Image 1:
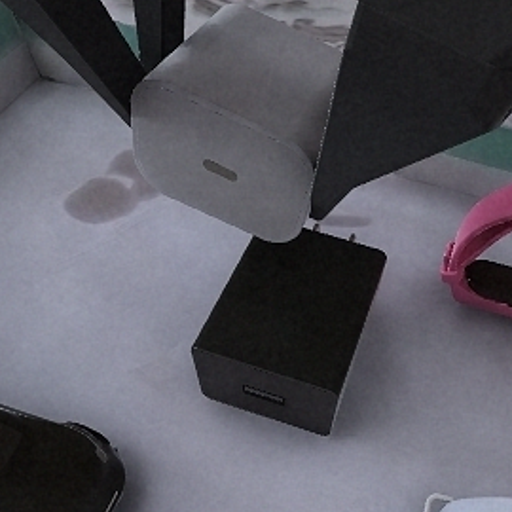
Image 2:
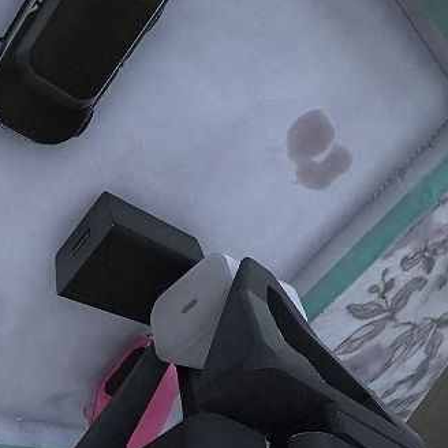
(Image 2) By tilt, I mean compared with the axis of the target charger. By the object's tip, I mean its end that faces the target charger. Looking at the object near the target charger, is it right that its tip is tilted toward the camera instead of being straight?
Yes

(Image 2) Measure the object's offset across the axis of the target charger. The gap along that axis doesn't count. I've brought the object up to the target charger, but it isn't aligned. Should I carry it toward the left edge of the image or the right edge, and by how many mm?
The left edge, 31.0 mm

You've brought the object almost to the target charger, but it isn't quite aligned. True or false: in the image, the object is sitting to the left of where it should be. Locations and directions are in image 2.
False

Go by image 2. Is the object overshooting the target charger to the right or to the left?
right

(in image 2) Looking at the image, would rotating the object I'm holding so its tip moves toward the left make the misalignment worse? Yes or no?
No

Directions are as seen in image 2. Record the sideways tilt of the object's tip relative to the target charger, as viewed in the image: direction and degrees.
Right, 6°
